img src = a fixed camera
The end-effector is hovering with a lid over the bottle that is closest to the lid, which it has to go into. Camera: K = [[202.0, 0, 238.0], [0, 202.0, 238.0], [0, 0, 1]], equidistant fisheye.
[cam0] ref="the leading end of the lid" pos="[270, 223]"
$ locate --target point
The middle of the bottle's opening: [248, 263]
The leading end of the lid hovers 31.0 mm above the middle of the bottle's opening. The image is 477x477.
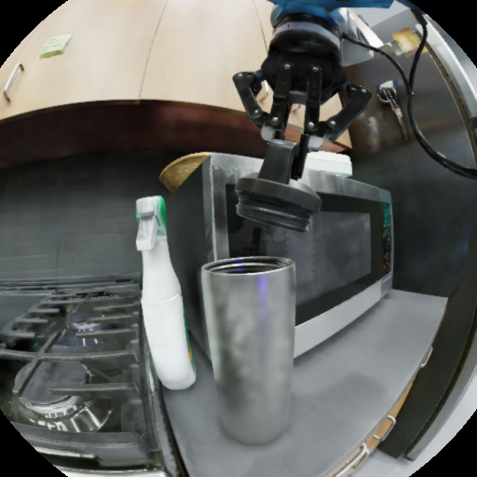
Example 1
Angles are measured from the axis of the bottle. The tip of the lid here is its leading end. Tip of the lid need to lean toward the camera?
Yes
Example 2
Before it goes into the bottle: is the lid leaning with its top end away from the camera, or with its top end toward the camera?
toward
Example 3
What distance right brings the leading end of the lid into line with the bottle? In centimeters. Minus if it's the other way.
-2.1
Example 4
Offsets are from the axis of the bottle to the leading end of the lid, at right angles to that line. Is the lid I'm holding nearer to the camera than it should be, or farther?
It's farther than it should be.
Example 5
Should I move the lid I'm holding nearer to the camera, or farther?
I should move it nearer.
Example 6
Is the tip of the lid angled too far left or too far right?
Too far left
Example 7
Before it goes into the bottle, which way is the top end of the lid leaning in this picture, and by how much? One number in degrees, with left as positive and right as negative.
-19°
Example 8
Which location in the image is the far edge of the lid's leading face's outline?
[269, 222]
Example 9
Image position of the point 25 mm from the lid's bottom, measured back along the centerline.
[278, 195]
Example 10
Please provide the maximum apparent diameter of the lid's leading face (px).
71
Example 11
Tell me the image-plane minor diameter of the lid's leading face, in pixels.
3
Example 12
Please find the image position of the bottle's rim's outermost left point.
[205, 265]
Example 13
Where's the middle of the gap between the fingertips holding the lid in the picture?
[285, 173]
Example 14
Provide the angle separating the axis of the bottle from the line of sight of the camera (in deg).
80
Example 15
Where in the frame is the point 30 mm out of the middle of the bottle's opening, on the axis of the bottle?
[245, 226]
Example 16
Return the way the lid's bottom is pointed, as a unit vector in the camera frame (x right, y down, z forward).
[-0.25, 0.96, 0.15]
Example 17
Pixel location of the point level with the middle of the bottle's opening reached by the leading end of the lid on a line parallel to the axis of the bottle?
[272, 259]
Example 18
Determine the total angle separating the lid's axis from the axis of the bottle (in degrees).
19
